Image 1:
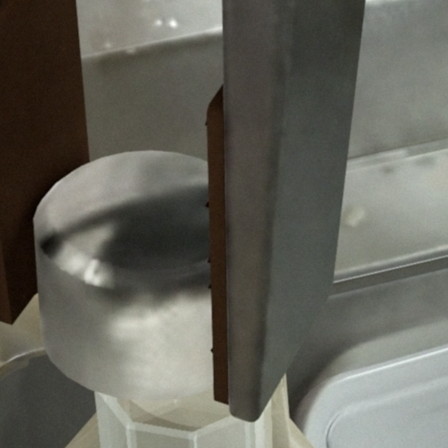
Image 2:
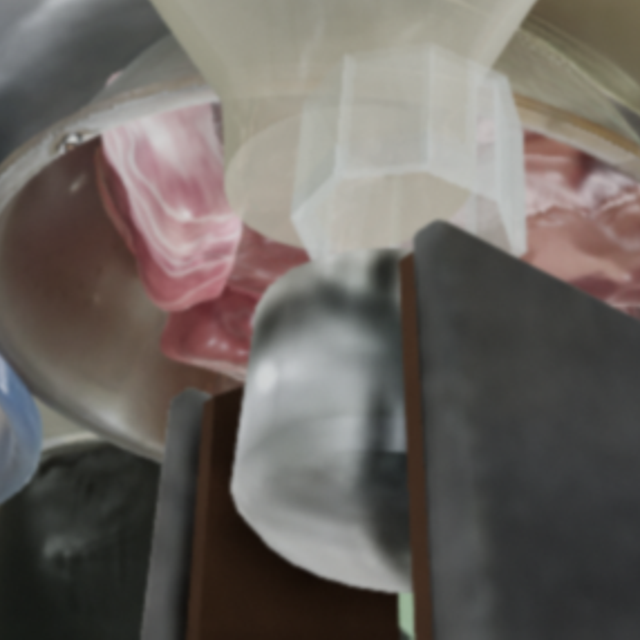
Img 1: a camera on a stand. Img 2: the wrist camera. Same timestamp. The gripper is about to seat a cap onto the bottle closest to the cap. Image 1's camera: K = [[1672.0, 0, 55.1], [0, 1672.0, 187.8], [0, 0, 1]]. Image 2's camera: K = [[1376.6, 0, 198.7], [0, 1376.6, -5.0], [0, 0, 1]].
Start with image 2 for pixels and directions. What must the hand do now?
Swing the cap's rear end 2 degrees further from the camera, pivoting on its leading end. Shift the cap 4 mm nearer to the camera. Then slide it straight on.
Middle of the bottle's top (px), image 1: (182, 376)
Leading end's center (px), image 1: (149, 325)
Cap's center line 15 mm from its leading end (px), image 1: (148, 238)
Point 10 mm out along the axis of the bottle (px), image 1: (179, 322)
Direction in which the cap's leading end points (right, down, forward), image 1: [0.04, 0.81, 0.58]
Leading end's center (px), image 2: (399, 340)
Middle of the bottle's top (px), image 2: (408, 235)
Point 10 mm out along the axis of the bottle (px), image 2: (405, 317)
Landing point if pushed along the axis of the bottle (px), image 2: (402, 258)
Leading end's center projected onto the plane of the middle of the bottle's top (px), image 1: (153, 380)

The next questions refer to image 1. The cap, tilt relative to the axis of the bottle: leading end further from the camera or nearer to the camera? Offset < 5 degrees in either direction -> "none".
none

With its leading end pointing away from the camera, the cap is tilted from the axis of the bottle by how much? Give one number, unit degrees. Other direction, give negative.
-1
